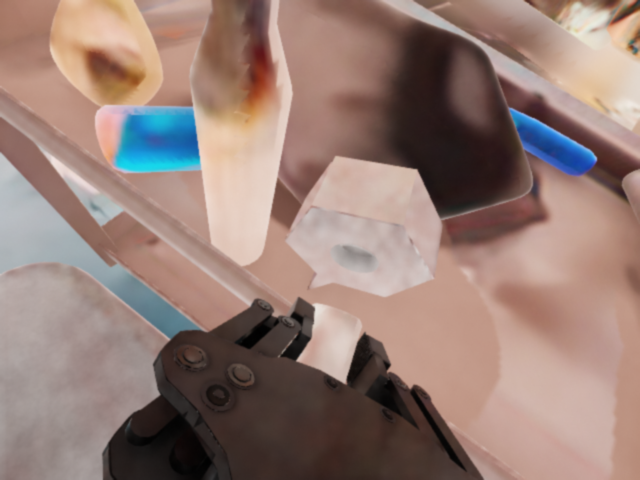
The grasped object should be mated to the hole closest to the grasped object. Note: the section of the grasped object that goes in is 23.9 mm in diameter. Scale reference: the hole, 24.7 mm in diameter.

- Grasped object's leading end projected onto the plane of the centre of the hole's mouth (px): (354, 258)
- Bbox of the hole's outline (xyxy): [330, 243, 378, 272]
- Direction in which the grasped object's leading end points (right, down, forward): [0.34, -0.87, 0.35]
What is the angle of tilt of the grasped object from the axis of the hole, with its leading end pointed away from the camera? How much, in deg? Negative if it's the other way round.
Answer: -11
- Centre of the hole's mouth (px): (353, 259)
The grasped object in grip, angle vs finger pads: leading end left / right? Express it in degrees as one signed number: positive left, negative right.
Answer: 7
